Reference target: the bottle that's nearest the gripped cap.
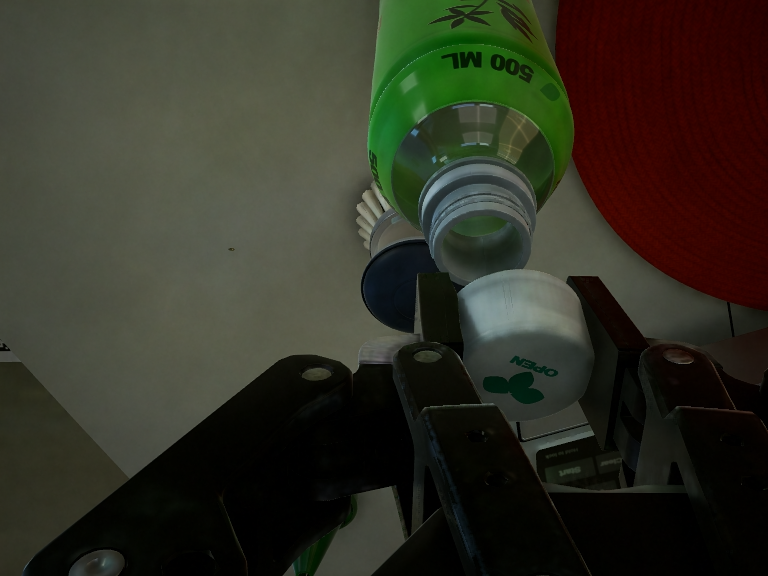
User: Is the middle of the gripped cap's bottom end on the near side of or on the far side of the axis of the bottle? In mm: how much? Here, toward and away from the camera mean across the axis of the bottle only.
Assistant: near side, 6.6 mm
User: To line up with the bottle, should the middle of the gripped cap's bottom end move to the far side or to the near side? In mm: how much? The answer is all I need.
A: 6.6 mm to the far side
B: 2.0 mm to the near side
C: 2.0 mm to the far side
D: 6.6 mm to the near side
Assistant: A
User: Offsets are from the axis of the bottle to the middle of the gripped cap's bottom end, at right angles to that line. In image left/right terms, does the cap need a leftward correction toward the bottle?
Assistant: Yes
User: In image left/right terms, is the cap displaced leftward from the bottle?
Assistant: No
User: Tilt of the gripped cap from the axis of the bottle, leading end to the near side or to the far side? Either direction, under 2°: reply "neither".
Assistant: near side
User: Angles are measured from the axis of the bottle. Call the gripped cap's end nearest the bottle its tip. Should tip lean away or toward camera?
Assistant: away
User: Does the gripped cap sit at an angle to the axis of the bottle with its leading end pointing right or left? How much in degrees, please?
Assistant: left, 1°
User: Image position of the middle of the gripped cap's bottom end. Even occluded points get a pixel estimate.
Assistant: (511, 318)
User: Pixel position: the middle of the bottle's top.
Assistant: (482, 250)
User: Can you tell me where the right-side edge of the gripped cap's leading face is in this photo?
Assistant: (581, 308)
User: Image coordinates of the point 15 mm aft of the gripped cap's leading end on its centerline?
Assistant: (520, 371)
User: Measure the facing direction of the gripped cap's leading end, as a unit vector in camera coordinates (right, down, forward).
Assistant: [-0.01, -0.68, 0.73]
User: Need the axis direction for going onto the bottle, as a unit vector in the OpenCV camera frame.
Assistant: [0.03, -0.62, 0.78]
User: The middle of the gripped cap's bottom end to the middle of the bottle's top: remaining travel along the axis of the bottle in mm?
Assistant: 35.2 mm
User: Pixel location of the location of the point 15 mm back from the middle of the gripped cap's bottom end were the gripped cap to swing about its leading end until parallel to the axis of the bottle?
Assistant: (518, 367)
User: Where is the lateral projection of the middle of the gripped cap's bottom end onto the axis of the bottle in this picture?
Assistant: (493, 343)
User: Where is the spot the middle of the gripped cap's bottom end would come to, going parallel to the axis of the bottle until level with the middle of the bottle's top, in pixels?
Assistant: (497, 227)
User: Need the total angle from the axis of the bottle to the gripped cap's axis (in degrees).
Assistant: 5°
